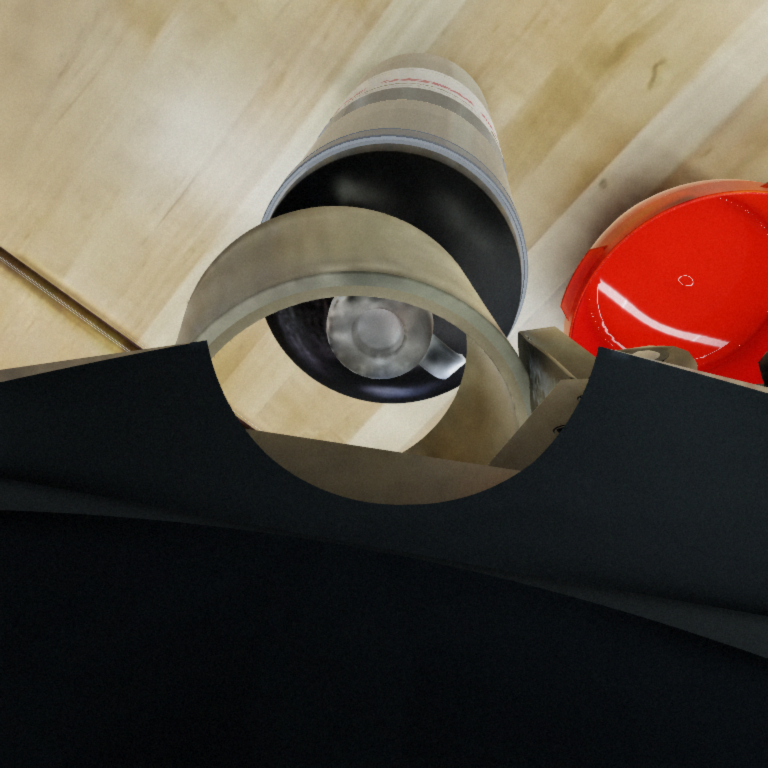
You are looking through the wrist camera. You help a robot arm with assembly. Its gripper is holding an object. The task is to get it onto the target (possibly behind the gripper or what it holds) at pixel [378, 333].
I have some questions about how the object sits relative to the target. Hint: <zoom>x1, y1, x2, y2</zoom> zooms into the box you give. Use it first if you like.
<zoom>110, 40, 540, 470</zoom>
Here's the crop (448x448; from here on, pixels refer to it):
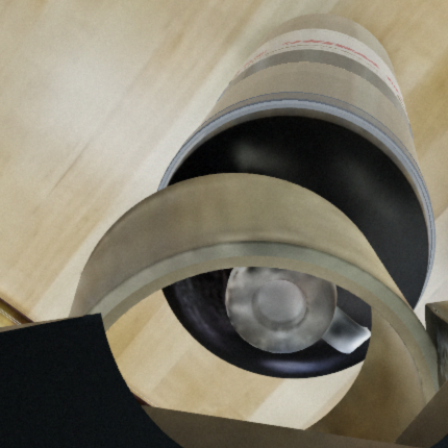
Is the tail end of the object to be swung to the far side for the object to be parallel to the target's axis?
Yes
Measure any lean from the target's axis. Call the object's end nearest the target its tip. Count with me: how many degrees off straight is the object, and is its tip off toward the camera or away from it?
4 degrees, away from the camera.
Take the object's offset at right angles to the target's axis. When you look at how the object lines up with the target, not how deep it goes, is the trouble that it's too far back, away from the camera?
Yes
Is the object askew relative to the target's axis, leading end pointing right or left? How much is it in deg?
Left, 10°
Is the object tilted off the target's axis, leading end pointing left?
Yes
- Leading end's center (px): [234, 328]
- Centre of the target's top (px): [279, 306]
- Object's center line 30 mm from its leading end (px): [245, 393]
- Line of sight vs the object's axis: 22°
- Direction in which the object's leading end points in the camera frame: [-0.11, -0.40, 0.91]
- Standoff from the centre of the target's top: 10.9 mm
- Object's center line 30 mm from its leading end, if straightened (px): [213, 398]
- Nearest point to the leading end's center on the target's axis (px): [275, 326]
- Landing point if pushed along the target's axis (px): [240, 308]
